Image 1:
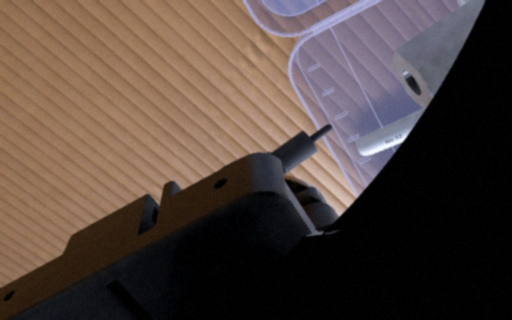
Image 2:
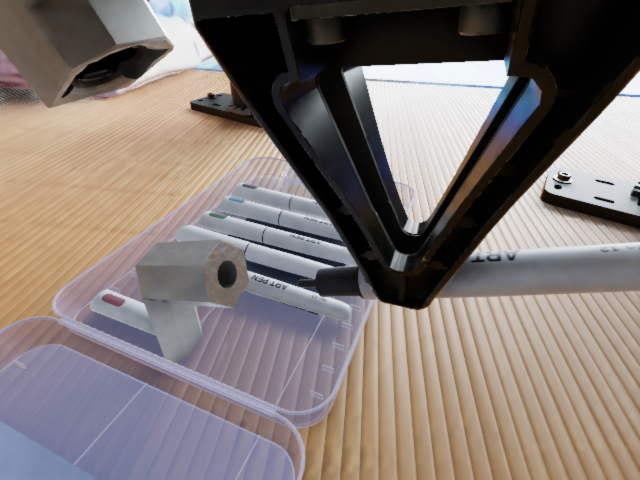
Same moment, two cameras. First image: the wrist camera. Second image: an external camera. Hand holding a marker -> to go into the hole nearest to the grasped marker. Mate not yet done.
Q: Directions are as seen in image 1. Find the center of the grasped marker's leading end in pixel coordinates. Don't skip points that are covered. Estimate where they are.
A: (331, 125)

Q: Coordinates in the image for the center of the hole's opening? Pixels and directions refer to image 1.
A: (412, 82)

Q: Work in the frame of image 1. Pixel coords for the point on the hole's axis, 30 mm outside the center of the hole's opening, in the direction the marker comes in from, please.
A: (340, 129)

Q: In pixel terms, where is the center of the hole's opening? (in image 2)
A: (227, 274)

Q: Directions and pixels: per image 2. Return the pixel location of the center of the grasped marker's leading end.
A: (298, 283)

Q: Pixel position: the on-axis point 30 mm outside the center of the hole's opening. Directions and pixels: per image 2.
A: (295, 275)

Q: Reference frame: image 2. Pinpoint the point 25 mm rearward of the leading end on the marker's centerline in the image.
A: (367, 279)

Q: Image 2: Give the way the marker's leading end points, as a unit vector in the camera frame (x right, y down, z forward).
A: [-0.86, 0.11, 0.51]

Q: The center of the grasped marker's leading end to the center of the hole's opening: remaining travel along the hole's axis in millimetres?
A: 31.8 mm

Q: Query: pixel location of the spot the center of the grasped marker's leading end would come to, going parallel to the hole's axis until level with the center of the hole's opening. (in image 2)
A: (225, 281)

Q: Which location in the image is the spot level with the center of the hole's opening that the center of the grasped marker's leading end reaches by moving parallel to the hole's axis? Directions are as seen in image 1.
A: (407, 75)

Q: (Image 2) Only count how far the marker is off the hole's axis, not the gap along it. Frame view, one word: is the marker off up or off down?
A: down

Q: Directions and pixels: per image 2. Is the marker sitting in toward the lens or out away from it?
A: in

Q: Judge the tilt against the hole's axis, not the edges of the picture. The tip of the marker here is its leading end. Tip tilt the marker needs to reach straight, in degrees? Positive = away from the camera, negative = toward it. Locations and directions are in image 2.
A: -3°

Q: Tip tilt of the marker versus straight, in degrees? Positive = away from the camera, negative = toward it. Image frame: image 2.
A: +3°

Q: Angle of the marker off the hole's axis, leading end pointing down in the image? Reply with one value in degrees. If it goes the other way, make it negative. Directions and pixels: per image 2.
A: 4

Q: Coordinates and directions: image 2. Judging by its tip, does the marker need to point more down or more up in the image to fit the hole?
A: up

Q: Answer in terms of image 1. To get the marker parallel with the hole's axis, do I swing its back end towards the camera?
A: no
